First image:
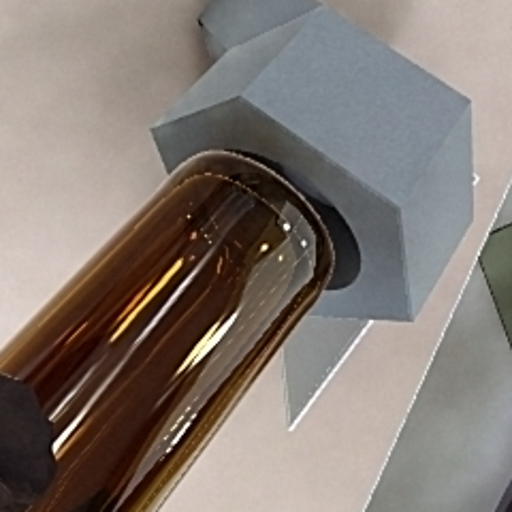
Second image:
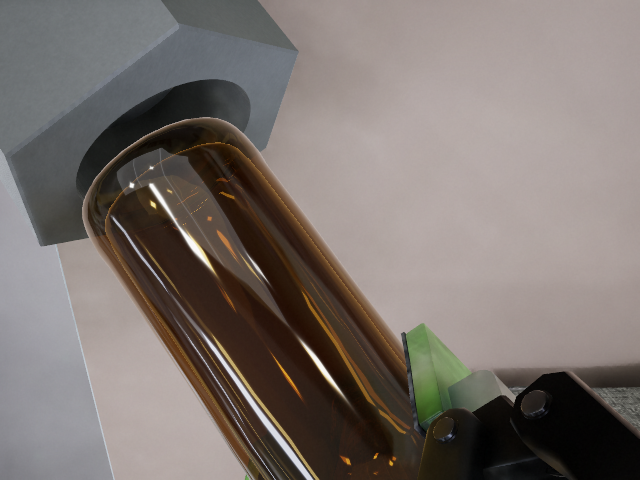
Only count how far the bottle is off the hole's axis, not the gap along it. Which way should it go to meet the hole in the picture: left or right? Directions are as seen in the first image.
Right
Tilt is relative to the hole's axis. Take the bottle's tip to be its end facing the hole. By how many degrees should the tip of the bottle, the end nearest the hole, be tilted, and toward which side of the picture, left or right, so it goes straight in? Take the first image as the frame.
2° to the left
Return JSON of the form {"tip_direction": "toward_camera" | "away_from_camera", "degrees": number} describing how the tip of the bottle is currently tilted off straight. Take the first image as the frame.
{"tip_direction": "toward_camera", "degrees": 2}
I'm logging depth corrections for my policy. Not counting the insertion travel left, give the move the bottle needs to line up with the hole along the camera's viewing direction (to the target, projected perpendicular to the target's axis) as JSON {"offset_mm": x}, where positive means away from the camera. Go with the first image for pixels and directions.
{"offset_mm": 4.3}
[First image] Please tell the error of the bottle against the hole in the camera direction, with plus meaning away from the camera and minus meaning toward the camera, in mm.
-4.3 mm
